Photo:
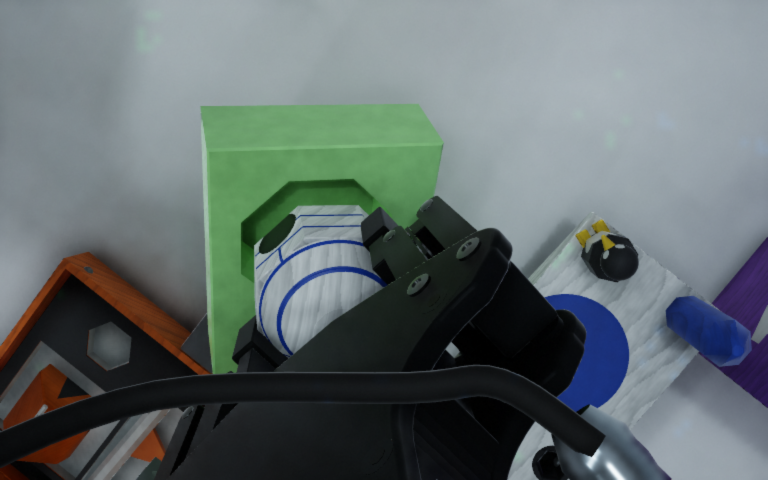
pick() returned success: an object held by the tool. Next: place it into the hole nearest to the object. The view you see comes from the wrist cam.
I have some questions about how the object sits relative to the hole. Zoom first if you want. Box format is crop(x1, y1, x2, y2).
crop(210, 100, 470, 360)
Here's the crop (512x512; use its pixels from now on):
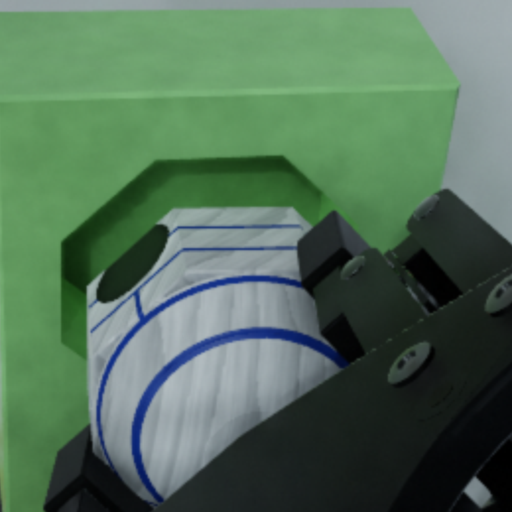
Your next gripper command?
Swing the object's tail end 11° to the far side, pivoting on its leading end. Shift the object 2.0 mm to the near side. Then guide it straight in.
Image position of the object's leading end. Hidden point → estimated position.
(227, 333)
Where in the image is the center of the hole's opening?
(210, 283)
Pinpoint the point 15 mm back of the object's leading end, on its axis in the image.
(241, 389)
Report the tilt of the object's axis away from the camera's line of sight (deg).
30
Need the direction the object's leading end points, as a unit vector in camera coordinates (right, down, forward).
[-0.19, -0.45, 0.87]
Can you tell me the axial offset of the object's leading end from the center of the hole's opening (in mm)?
9.1
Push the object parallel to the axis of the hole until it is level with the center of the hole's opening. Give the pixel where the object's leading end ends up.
(215, 293)
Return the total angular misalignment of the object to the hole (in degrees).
11
